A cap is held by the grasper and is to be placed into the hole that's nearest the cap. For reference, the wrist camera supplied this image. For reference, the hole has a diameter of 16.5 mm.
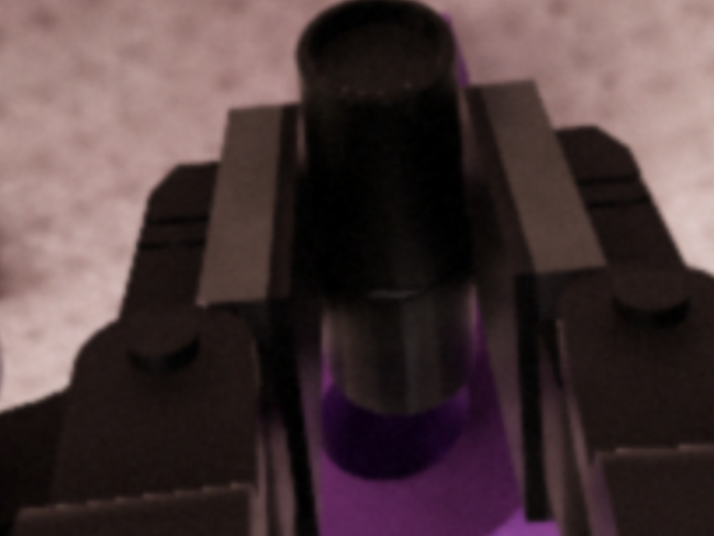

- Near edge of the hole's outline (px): [418, 472]
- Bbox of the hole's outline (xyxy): [317, 347, 468, 480]
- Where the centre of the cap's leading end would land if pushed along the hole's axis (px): [413, 381]
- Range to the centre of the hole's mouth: 15.7 cm
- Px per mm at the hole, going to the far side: 7.7
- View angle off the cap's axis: 35°
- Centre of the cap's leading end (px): [400, 351]

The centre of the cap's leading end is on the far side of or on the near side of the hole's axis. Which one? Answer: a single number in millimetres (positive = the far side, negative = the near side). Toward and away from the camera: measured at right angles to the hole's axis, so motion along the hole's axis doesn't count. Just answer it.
2.4
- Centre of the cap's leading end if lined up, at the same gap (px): [378, 381]
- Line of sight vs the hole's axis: 37°
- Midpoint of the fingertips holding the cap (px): [391, 219]
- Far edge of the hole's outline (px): [367, 355]
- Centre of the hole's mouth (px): [392, 411]
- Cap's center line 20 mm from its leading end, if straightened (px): [347, 229]

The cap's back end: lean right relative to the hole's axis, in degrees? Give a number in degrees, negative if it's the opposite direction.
11

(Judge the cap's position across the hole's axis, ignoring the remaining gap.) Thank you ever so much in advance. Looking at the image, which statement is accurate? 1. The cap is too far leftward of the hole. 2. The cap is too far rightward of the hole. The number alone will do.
2

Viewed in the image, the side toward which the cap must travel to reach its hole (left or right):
Left

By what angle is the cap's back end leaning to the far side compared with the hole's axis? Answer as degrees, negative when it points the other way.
-5

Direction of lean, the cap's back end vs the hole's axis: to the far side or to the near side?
Near side
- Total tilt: 12°
